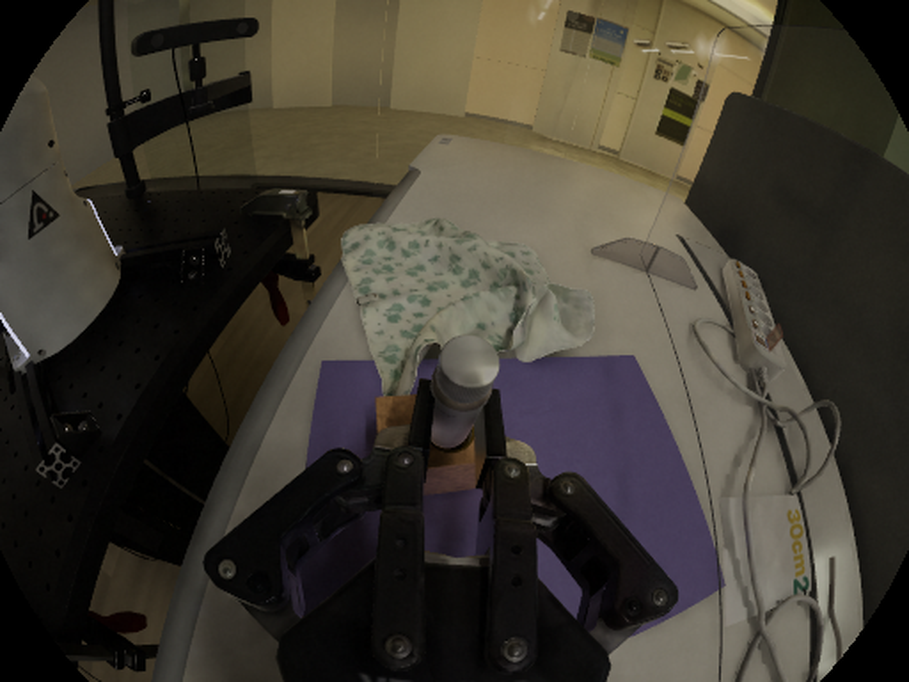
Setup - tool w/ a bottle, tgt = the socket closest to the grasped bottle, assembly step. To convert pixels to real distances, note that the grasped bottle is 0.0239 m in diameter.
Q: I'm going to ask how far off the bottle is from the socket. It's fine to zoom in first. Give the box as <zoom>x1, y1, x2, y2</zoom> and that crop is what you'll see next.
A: <zoom>300, 300, 520, 520</zoom>
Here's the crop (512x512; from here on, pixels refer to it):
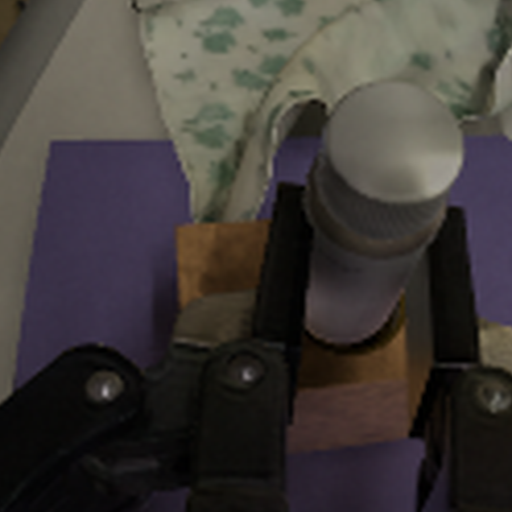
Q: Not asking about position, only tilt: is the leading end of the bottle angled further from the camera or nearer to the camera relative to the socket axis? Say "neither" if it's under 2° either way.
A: Further
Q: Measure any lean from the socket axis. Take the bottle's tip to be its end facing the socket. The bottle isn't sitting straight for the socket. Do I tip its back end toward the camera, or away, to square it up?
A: Away
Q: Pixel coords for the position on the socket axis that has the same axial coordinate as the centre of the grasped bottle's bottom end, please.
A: [357, 267]
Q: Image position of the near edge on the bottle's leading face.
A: [329, 343]
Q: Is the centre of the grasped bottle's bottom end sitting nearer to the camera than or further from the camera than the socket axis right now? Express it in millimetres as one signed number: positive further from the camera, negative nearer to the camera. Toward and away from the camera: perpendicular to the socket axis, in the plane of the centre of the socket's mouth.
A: -8.8
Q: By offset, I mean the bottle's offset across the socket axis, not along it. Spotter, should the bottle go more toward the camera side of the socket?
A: No
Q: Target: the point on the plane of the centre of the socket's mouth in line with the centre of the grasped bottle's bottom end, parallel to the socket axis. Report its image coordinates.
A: [333, 330]
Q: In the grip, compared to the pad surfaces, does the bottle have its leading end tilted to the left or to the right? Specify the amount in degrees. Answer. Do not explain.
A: 0°
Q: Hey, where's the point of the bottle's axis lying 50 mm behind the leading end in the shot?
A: [370, 213]
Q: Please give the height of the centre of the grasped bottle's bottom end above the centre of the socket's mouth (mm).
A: 18.5 mm
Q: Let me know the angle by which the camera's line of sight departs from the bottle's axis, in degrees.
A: 18°
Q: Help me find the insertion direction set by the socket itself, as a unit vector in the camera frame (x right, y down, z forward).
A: [-0.12, 0.67, 0.73]
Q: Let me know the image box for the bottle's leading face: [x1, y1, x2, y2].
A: [290, 250, 390, 345]
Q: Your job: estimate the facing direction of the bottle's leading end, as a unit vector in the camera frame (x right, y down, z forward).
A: [-0.12, 0.52, 0.84]
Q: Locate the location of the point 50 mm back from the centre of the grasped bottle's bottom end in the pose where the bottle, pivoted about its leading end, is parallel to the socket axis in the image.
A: [369, 169]
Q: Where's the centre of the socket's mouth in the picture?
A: [349, 303]
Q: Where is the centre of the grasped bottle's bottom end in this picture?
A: [340, 297]
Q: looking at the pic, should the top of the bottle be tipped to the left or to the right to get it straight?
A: left
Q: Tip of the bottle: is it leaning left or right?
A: Left.
